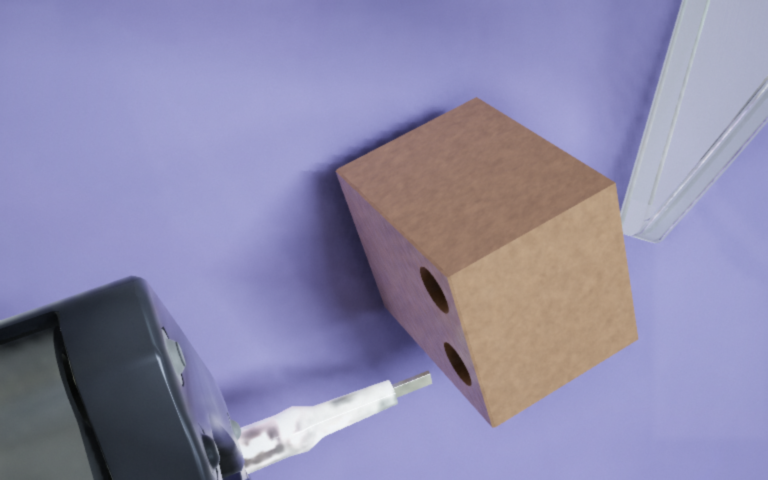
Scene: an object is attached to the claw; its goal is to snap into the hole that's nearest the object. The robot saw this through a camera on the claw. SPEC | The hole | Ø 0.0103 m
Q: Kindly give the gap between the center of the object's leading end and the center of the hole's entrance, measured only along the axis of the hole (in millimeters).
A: 5.7
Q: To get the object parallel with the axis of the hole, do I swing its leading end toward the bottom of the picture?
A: No
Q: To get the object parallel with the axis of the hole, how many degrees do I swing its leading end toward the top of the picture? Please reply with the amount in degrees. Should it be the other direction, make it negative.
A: 9
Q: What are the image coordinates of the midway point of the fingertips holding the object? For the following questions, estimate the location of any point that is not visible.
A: (187, 461)
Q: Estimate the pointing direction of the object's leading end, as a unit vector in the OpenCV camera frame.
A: [0.92, -0.33, 0.19]
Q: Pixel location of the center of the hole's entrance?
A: (457, 364)
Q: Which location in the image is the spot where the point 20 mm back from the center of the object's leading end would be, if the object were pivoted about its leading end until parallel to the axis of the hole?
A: (346, 426)
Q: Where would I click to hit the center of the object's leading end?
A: (430, 376)
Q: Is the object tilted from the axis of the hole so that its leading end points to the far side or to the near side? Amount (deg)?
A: 0°
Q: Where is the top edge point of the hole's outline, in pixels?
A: (444, 342)
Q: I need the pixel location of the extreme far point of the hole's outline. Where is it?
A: (452, 366)
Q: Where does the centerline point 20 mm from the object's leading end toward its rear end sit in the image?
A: (340, 412)
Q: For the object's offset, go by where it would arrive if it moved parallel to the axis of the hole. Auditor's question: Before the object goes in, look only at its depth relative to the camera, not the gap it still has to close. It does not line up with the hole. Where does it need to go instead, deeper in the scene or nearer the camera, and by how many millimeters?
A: Nearer the camera, 2.7 mm
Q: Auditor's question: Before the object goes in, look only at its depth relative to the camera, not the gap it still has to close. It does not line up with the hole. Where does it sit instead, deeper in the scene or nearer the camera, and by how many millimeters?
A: Deeper in the scene, 2.7 mm
